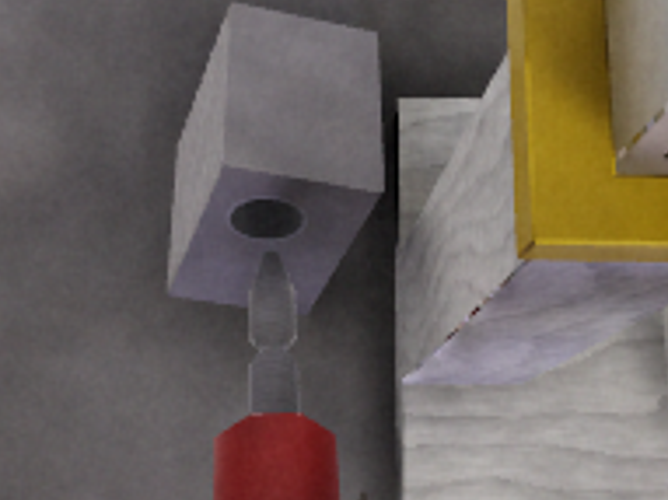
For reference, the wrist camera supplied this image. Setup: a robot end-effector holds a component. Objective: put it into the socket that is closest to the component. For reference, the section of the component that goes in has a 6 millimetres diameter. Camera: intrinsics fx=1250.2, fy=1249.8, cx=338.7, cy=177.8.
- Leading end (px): (271, 256)
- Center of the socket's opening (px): (266, 219)
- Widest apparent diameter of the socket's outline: 73 px
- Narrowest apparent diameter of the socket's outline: 40 px
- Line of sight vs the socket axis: 56 degrees
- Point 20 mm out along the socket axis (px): (263, 347)
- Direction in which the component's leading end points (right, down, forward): [-0.06, -0.66, 0.75]
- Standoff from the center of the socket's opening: 6.2 mm
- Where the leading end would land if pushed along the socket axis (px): (271, 219)

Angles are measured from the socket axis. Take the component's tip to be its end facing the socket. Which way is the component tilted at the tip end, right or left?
Left

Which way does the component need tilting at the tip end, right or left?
Right

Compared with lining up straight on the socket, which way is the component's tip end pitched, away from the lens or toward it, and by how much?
Away from the lens, 14°
